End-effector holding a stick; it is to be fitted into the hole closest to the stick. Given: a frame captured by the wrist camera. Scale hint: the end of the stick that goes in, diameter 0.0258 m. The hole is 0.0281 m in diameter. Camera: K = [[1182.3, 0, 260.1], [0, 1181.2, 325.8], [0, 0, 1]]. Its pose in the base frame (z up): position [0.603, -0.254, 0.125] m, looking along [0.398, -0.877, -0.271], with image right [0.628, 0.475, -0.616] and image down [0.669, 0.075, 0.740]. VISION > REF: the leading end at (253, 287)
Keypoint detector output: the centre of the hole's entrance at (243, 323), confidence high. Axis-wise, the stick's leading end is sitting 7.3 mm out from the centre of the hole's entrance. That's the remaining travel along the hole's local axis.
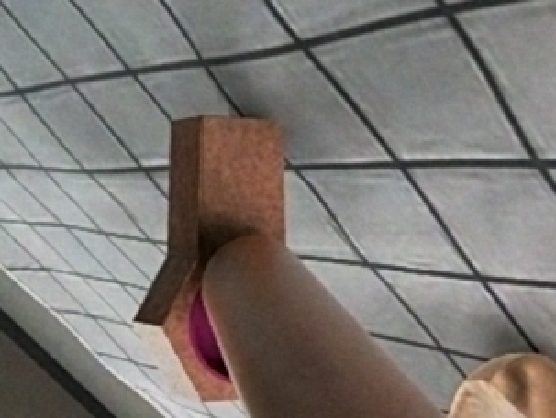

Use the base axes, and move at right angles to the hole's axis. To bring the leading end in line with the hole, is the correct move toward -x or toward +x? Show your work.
Move toward the bottom of the picture ≈ 9.3 mm, along [0.59, 0.00, 0.81]
Move away from the viewer ≈ 2.3 mm, along [0.81, 0.00, -0.59]
x: 9.3 × 0.59 + 2.3 × 0.81 = 7.4 mm
Final answer: +x
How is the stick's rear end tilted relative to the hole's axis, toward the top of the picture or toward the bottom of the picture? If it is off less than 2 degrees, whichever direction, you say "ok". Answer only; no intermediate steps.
Down
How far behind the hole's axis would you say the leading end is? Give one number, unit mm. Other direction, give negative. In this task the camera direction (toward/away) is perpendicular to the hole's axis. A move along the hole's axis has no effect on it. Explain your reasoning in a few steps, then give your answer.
Leading end at (253, 287), hole at (243, 323)
Gap along the axis ≈ 7.3 mm
Pushed straight in, it lands at (240, 285)
Its miss has a component of 8.0 px toward the viewer
Scale that way ≈ 3.52 px/mm
Offset = 8.0 / 3.52 = 2.3 mm
Final answer: -2.3
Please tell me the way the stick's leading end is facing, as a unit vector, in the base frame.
[0.17, -0.92, -0.35]
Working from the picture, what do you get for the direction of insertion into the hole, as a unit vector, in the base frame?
[0.00, -1.00, 0.00]
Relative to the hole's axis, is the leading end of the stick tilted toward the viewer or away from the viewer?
Away
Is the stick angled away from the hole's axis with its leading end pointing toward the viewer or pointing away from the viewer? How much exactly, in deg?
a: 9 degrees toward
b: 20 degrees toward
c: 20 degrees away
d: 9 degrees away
c
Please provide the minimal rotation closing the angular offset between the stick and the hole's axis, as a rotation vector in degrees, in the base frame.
[-20, 0, -10]
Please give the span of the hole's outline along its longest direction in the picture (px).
111
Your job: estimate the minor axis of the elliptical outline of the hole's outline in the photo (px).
98
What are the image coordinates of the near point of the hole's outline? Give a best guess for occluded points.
(193, 317)
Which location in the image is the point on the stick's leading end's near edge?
(202, 277)
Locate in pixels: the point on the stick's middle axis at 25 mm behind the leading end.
(266, 307)
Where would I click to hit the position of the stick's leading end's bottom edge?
(246, 337)
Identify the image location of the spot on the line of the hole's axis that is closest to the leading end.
(257, 325)
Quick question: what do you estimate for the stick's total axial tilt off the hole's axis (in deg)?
23
